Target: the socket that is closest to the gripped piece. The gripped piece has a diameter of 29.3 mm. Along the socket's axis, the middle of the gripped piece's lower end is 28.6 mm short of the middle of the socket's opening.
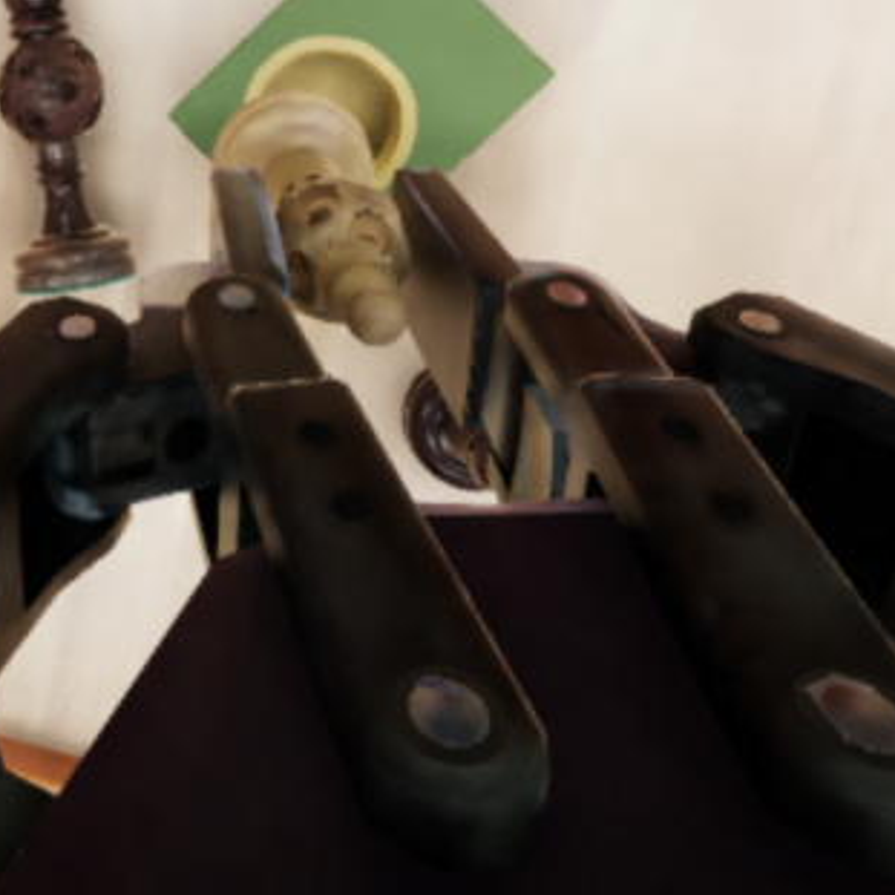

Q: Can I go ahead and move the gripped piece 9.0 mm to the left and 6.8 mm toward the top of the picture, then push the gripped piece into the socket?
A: No. That move goes the wrong way. Tilt the gripped piece's tail end 8.2° to the left and 13.5° toward the top of the picture, pivoting on its leading end. Shift the gripped piece 9.0 mm to the right and 6.8 mm toward the top of the picture. Then slide it straight in.
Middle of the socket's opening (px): (328, 120)
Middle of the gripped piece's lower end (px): (288, 163)
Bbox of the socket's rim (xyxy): [256, 50, 401, 190]
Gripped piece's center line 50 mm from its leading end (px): (350, 277)
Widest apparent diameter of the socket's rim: 147 px
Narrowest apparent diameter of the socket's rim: 140 px
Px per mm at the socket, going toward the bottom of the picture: 4.7
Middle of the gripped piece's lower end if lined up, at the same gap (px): (338, 127)
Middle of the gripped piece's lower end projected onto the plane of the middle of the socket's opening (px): (284, 151)
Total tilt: 15.8°
